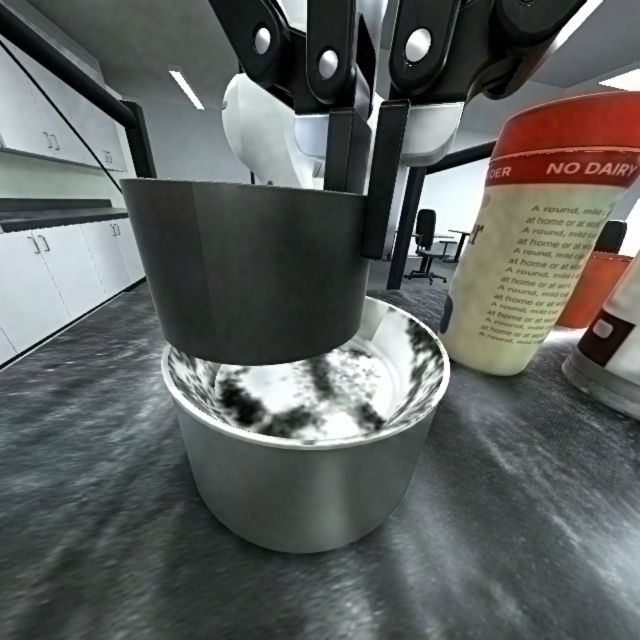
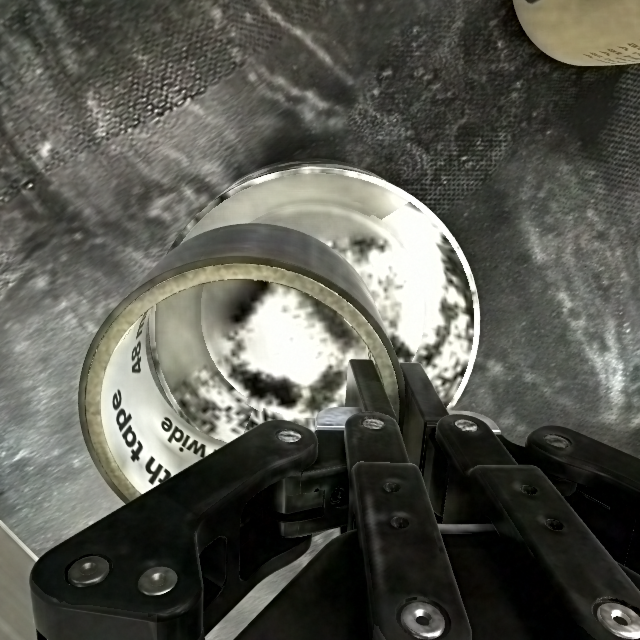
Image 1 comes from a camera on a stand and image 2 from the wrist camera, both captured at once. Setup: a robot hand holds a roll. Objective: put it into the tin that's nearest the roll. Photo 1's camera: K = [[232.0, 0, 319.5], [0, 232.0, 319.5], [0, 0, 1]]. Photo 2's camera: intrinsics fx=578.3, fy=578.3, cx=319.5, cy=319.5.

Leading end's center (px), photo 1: (269, 308)
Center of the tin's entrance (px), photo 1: (310, 328)
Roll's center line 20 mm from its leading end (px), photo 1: (267, 266)
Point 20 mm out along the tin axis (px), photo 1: (312, 287)
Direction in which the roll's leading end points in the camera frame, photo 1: [-0.05, 0.89, 0.45]
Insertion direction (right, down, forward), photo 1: [-0.06, 0.89, 0.45]
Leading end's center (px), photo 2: (256, 349)
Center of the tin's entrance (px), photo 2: (316, 337)
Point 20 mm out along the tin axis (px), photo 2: (318, 358)
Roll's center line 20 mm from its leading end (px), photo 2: (252, 373)
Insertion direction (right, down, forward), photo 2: [-0.05, -0.31, 0.95]
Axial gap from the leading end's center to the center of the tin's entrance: 6 mm
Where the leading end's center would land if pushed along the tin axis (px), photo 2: (257, 343)
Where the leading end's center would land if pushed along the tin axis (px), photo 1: (269, 320)
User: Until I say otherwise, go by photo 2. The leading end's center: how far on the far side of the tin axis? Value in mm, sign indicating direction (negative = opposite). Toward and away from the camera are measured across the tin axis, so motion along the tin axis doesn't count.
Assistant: 3
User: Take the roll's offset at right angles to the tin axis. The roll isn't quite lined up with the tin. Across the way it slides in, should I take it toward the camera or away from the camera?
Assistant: toward
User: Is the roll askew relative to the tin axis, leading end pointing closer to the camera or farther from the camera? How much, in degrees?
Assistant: 0°
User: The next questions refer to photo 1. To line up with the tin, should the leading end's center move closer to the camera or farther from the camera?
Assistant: Closer
